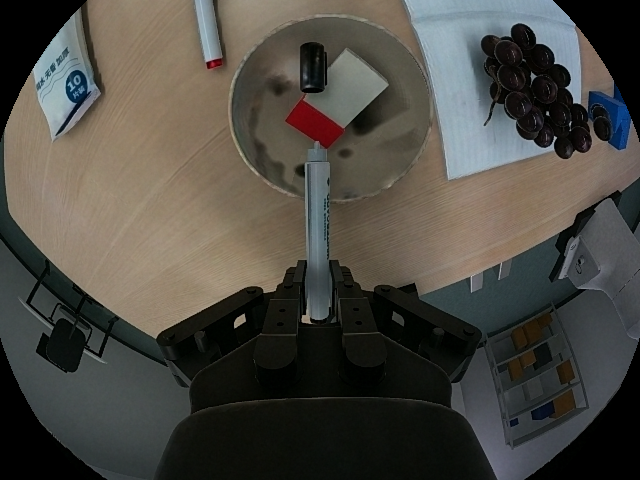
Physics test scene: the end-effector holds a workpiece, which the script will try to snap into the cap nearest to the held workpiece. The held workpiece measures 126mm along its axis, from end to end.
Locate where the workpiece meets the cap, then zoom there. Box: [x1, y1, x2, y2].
[230, 80, 420, 270]
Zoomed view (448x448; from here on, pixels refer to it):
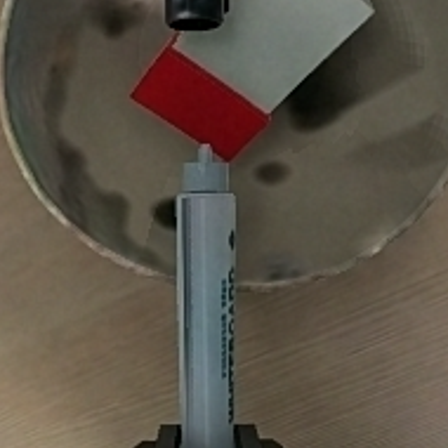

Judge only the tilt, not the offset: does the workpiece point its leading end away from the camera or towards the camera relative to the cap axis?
Away

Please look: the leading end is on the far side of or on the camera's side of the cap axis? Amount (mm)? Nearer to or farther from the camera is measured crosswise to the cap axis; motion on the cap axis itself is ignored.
Hard to tell from this view: somewhere between 4.0 mm to the camera's side and 7.0 mm to the far side. A closer look or another angle would help.
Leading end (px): [205, 144]
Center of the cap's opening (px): [194, 25]
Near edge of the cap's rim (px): [194, 18]
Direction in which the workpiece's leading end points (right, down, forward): [-0.01, -0.95, -0.30]
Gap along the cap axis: 31.8 mm
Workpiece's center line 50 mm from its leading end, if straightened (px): [208, 330]
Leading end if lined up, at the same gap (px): [196, 143]
